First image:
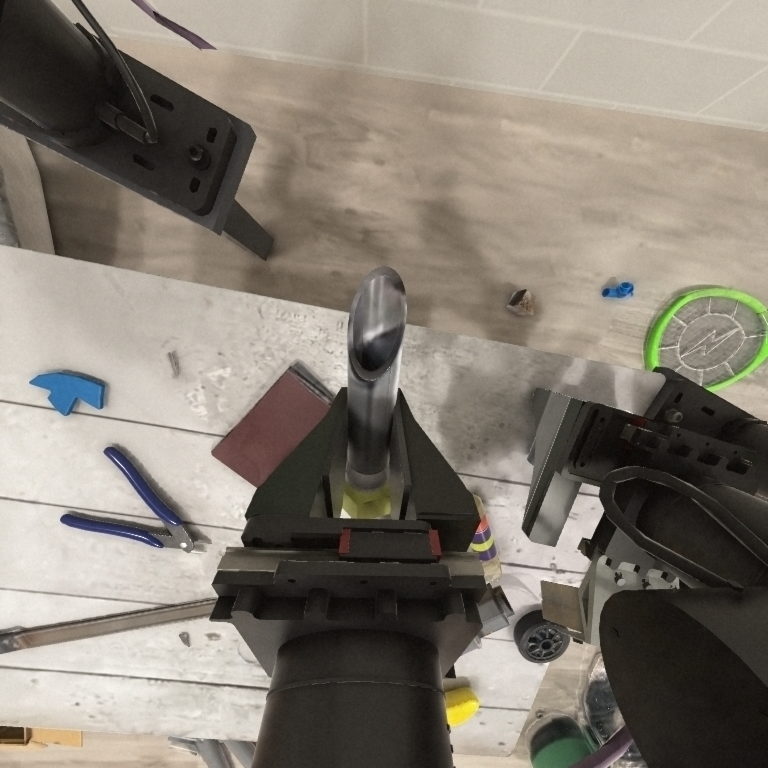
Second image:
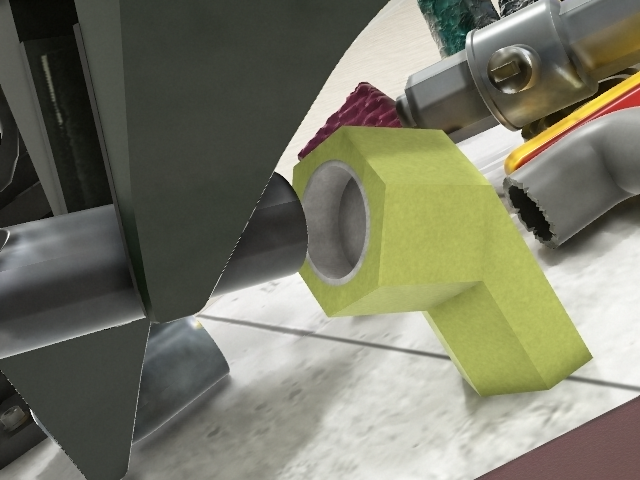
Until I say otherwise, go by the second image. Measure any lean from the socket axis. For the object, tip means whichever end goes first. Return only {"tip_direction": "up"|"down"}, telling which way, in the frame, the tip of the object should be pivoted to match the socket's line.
{"tip_direction": "down"}
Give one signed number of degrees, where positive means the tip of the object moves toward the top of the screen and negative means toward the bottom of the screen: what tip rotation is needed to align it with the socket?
-11
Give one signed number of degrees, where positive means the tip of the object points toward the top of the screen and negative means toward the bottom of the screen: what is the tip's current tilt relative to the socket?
11
